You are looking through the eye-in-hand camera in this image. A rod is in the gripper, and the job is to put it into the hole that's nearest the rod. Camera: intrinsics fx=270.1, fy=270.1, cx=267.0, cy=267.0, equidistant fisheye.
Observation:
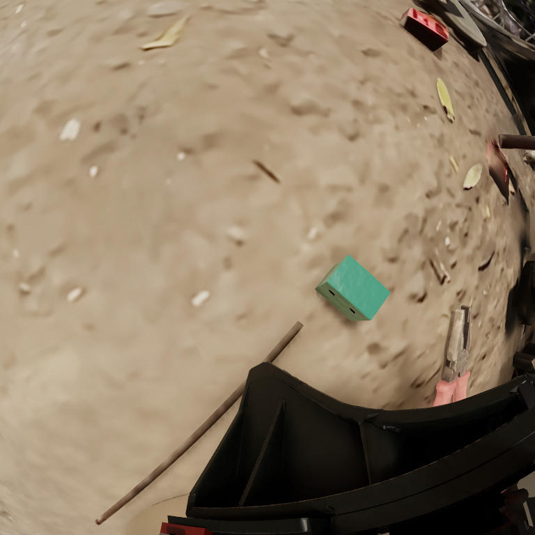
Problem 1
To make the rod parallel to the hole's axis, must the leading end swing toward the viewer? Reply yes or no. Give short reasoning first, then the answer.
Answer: If it were straight, the rod would be seen about 84° from end-on
It's seen about 80° from end-on
Its tail end leans 84 - 80 = 4° toward the viewer, so its leading end points away from the viewer
=> Yes
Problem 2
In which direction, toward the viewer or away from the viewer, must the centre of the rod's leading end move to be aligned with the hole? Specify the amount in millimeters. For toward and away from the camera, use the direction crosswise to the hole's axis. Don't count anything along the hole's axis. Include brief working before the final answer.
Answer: Leading end at [301, 323], hole at [331, 292]
Gap along the axis ≈ 23.6 mm
Pushed straight in, it lands at [329, 290]
Its miss has a component of 0.0 px away from the viewer
Scale that way ≈ 0.46 px/mm
Offset = 0.0 / 0.46 = 0.0 mm
=> 0.0 mm
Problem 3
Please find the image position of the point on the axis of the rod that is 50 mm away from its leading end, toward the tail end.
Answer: [237, 394]
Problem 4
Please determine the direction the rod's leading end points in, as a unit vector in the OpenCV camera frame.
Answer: [0.66, -0.70, 0.25]
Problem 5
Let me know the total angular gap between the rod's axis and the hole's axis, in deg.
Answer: 5°
